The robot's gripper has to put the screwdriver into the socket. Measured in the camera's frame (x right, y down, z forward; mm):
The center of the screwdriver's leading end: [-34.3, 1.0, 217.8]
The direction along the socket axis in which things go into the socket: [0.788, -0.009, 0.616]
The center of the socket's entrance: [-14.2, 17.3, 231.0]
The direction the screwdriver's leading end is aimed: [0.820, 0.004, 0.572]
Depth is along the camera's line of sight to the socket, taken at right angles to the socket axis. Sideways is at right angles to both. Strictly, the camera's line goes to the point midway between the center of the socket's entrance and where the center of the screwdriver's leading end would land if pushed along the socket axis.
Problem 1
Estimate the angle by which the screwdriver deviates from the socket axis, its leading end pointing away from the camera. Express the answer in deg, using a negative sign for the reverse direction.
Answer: -3
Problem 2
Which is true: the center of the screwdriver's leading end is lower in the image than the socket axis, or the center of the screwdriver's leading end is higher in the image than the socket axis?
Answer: higher
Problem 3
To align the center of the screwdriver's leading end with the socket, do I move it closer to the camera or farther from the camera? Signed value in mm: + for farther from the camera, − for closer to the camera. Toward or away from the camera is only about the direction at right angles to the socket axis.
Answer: -1.1
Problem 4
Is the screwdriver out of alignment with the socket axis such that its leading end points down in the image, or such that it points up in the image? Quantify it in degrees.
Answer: down, 1 deg
